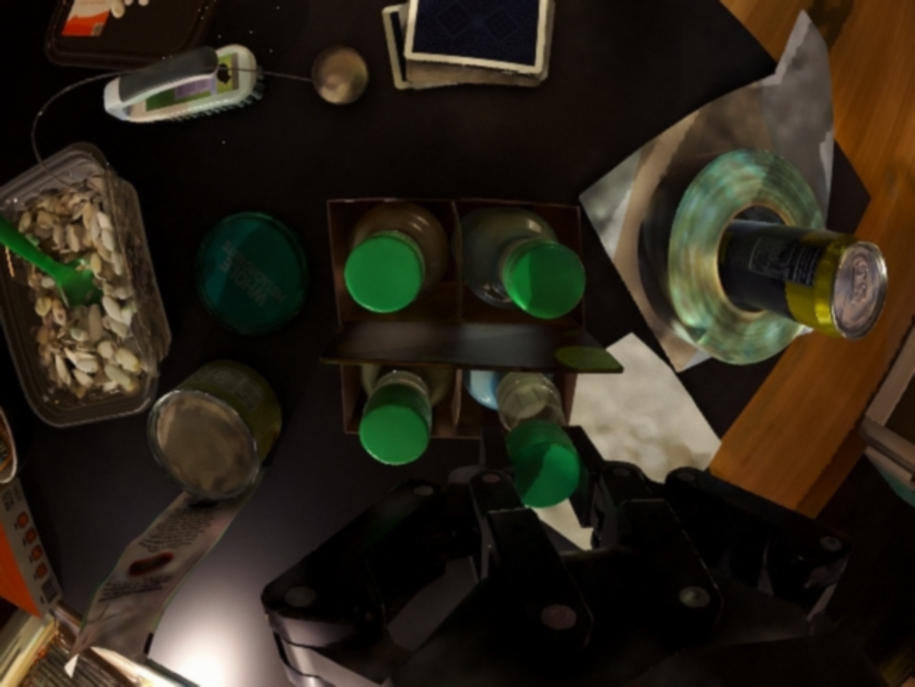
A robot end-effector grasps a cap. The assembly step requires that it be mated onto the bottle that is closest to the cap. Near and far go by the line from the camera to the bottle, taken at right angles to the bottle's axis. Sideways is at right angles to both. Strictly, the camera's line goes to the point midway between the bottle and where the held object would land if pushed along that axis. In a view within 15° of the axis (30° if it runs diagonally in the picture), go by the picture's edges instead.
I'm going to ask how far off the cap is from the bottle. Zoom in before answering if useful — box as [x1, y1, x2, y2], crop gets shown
[460, 370, 610, 520]
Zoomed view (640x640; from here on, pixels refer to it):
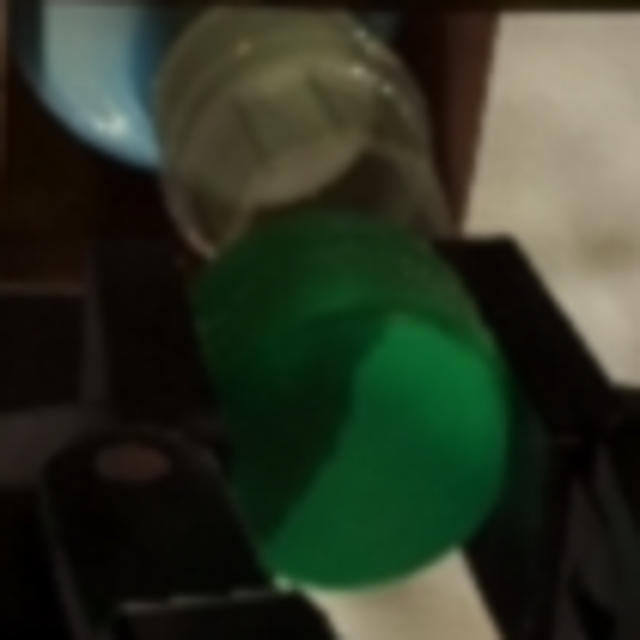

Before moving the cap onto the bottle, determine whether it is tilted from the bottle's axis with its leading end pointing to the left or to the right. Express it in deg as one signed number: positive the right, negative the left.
0

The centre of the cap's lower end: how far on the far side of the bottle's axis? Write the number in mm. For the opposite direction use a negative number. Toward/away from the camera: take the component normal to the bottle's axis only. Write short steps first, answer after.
Leading end at [317, 350], bottle at [340, 240]
Gap along the axis ≈ 8.7 mm
Pushed straight on, it lands at [296, 300]
Its miss has a component of 35.5 px further from the camera
Scale that way ≈ 9.98 px/mm
Offset = 35.5 / 9.98 = 3.6 mm
Final answer: 3.6

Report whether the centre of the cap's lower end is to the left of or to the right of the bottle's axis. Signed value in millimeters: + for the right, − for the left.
-5.6

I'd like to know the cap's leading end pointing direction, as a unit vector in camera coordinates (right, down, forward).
[-0.02, -0.21, 0.98]

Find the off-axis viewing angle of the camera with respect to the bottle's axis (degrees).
30

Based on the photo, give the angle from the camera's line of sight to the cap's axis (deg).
28

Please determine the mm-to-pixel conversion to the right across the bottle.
11.7

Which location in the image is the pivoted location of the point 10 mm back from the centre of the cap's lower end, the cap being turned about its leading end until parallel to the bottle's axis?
[344, 413]
